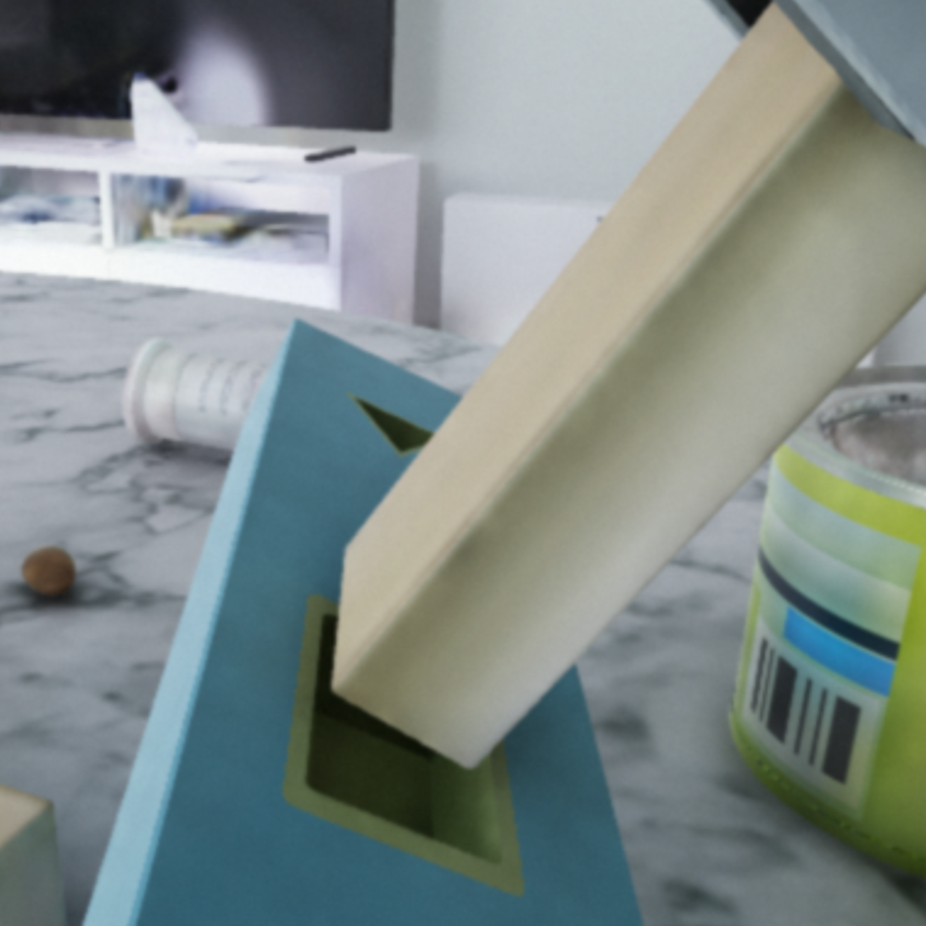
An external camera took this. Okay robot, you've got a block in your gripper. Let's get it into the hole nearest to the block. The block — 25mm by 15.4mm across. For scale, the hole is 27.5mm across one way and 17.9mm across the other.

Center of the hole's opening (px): [404, 726]
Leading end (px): [402, 653]
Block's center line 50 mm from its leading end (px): [764, 229]
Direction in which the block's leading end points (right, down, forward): [-0.55, 0.72, 0.42]
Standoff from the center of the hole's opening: 2.0 mm
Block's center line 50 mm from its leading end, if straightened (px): [684, 177]
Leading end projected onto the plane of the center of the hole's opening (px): [392, 668]
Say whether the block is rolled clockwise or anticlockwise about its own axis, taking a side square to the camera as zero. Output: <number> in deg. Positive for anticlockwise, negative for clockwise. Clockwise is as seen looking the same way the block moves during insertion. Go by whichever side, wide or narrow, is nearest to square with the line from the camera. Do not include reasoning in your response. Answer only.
22
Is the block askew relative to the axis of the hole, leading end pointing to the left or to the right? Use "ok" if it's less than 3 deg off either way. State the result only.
Left
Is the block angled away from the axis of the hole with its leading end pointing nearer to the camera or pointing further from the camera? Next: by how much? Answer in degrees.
0 deg
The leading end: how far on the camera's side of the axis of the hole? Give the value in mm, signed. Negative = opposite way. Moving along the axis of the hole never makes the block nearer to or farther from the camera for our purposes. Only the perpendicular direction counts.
-8.0
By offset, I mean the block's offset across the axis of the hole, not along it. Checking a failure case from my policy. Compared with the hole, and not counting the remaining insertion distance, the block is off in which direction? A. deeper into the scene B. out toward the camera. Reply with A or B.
A
